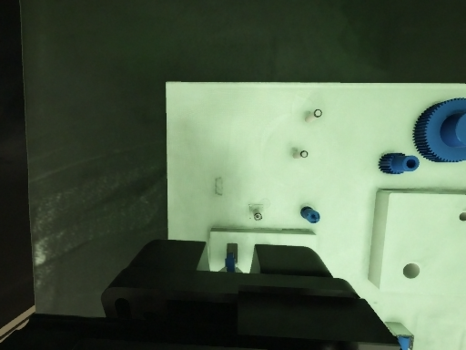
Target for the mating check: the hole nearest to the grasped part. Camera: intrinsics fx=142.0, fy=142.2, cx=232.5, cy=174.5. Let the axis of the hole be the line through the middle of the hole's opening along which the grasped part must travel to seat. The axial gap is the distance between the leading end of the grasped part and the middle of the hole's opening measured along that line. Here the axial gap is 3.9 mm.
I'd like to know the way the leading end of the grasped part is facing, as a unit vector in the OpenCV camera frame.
[0.02, -0.09, 1.00]

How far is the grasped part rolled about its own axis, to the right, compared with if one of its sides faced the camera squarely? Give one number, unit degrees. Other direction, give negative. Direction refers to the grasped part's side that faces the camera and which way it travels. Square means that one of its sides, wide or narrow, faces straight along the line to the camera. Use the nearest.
-9.4

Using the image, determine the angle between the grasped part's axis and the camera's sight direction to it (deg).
36.5

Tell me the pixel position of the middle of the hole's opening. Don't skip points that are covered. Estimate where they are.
(232,253)

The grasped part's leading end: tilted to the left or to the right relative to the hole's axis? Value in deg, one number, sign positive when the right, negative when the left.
-0.5

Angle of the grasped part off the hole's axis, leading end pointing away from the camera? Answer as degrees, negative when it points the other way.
-1.1

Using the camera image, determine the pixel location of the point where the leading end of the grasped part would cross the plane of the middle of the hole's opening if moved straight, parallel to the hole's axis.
(231,258)

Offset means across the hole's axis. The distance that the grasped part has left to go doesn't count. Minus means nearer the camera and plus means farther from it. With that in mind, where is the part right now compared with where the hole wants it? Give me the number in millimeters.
+6 mm

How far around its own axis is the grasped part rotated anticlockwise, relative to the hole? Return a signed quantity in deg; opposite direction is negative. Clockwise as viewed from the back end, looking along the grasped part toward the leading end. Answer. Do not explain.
+8.0

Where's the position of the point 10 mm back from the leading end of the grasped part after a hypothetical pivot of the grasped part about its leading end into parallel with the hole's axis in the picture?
(231,267)

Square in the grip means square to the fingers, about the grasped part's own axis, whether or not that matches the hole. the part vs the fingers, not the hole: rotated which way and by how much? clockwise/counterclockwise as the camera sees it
counterclockwise, 9.1°

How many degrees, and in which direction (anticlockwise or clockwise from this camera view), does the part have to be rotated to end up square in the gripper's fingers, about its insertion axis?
9.1°, clockwise

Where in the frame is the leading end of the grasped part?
(231,260)
